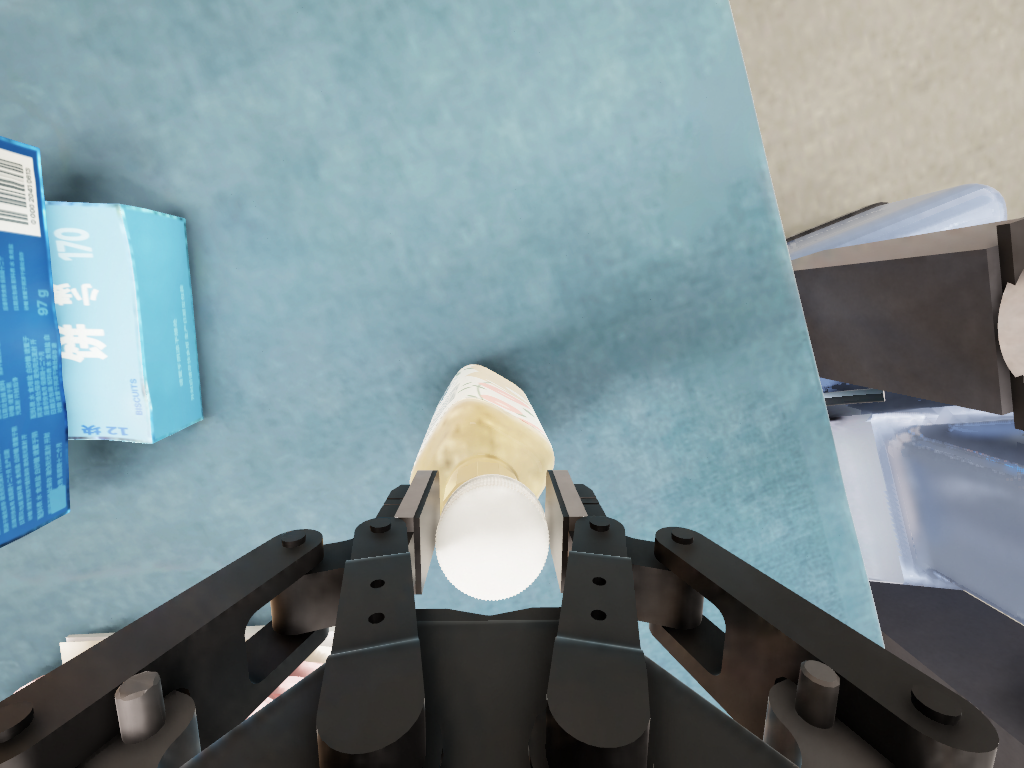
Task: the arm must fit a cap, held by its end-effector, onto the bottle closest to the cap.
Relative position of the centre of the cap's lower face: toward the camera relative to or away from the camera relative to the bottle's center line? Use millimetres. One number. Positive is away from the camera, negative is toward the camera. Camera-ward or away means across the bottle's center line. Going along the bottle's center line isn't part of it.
0.2
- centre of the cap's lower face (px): (492,528)
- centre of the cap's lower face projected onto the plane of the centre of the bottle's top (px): (492,515)
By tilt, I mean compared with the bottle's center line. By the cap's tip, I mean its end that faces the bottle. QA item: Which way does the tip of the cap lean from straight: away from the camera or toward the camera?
The tip leans 15° away from the camera.
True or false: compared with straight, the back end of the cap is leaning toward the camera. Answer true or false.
true
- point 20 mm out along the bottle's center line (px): (484,543)
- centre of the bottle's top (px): (483,515)
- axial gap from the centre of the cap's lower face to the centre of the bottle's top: 9.4 mm
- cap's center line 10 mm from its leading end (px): (492,534)
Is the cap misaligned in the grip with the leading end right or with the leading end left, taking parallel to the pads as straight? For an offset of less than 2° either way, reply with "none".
none
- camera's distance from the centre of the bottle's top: 17.5 cm
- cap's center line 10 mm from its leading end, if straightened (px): (493,542)
